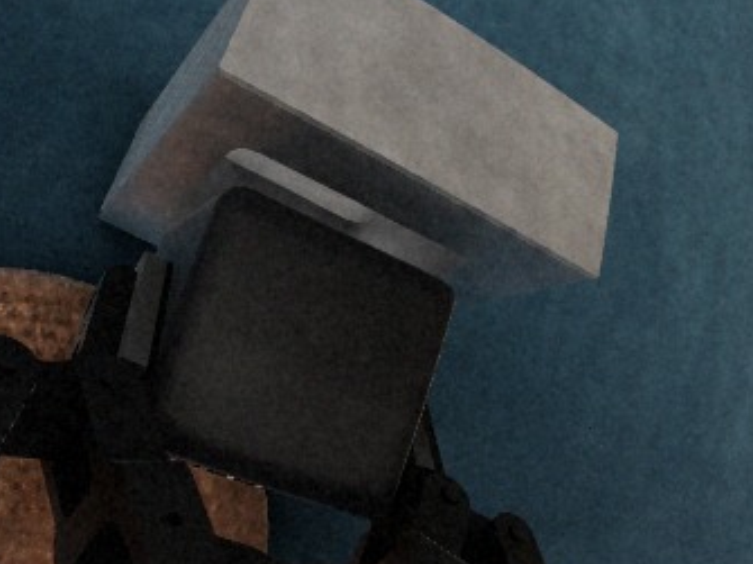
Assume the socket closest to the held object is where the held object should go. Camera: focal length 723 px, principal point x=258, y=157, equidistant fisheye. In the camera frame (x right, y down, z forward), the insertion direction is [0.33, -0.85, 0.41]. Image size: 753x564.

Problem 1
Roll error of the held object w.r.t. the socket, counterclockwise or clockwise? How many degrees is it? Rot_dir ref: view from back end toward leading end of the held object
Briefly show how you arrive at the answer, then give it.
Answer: Across its leading end, its midline runs from x=195, y=204 to x=387, y=288
Matched to the socket, that would run from x=195, y=204 to x=386, y=288
So it's rolled about 0°
Answer: 0°
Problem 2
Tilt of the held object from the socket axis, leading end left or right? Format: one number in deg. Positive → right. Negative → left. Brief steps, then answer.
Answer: Leading end at x=295, y=249
50 mm back along its center line: x=229, y=444
If it were straight, that would be at x=225, y=442
The difference has a component of 4.0 px right
At about 4.35 px/mm, that's 4.0 / 4.35 = 0.9 mm
Its back end leans asin(0.9 / 50) = 1° that way, so its leading end points left
Answer: -1
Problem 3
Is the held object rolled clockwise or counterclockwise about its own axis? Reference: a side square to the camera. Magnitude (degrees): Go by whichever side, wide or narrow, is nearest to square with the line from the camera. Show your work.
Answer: Across its leading end, its midline runs from x=195, y=204 to x=387, y=288
Square to the camera, that would run from x=191, y=214 to x=400, y=282
So it's rolled about 20° clockwise
Answer: 20° clockwise
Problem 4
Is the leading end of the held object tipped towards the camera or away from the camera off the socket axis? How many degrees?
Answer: 3° towards
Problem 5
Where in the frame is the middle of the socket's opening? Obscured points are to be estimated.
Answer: x=298, y=237
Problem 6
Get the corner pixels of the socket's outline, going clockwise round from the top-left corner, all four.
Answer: x=156, y=214, x=241, y=142, x=476, y=263, x=334, y=298
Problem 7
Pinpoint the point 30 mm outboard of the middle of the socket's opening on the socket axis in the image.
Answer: x=257, y=350
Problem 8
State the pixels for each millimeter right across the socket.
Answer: 4.1
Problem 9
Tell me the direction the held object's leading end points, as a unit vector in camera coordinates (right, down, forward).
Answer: [0.32, -0.88, 0.36]
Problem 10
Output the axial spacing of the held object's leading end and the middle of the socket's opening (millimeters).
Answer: 3.0
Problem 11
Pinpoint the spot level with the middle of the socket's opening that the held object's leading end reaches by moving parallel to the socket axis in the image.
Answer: x=299, y=238
